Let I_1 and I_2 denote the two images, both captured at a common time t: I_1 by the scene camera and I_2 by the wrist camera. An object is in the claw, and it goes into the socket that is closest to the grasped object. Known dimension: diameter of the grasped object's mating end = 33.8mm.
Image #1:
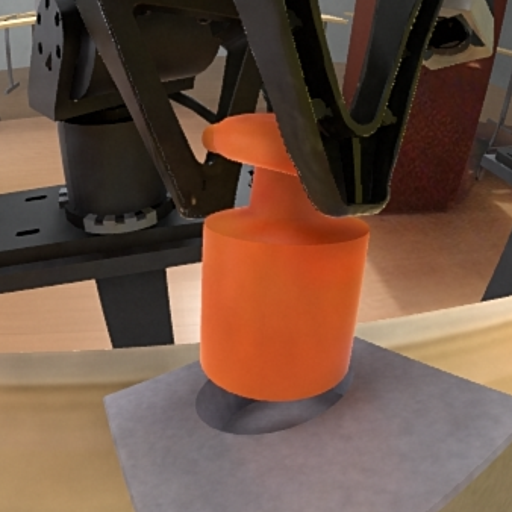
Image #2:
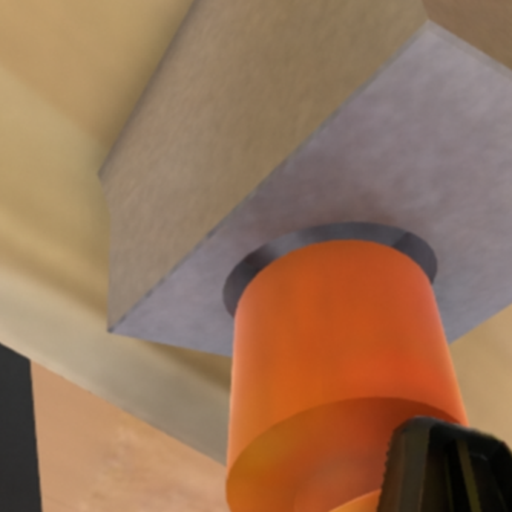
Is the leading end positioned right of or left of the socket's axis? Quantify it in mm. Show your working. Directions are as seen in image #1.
Leading end at (274, 356), socket at (273, 383)
Gap along the axis ≈ 7.2 mm
Pushed straight in, it lands at (282, 382)
Its miss has a component of 9.1 px right
Scale that way ≈ 4.35 px/mm
Offset = 9.1 / 4.35 = 2.1 mm
Answer: Right, 2.1 mm
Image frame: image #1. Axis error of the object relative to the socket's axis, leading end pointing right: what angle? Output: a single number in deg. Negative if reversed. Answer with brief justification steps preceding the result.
Leading end at (274, 356)
30 mm back along its center line: (279, 224)
If it were straight, that would be at (241, 226)
The difference has a component of 36.8 px right
At about 4.99 px/mm, that's 36.8 / 4.99 = 7.4 mm
Its rear end leans asin(7.4 / 30) = 14° that way, so its leading end points left
Answer: -14
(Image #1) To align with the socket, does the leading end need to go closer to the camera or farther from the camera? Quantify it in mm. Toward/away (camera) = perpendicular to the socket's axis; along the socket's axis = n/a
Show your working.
Image #1: leading end at (274, 356), socket at (273, 383)
Image #2: leading end at (336, 316), socket at (332, 285)
Let g be the gap along the axis, d the offset away from image #1's camera, and s the offset to the right in image #1
s ≈ 2.1 mm
In image #1 it looks 5.9 mm out along the axis: 0.86 g + 0.5 d - 0.01 s = 5.9
In image #2 it looks -0.3 mm across the axis (right is positive): -0.91 d - 0.41 s = -0.3
Solving: g = 7.2 mm, d = -0.6 mm
Answer: Farther, 0.6 mm
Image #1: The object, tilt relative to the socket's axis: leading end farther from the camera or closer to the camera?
Farther
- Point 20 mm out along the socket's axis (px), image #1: (251, 305)
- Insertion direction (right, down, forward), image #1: [0.22, 0.96, 0.19]
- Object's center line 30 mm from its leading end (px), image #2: (364, 480)
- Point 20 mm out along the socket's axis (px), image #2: (352, 395)
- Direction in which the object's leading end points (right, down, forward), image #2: [-0.15, -0.54, 0.83]
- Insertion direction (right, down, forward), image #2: [-0.18, -0.74, 0.64]
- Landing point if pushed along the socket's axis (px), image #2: (329, 279)
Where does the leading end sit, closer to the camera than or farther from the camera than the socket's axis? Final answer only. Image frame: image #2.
Closer
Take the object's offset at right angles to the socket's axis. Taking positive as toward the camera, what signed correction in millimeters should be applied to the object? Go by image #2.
-2.1 mm
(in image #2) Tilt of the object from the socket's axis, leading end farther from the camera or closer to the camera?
Farther
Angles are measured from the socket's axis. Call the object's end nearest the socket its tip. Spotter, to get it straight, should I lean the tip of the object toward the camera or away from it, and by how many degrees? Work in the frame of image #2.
Toward the camera, 16°
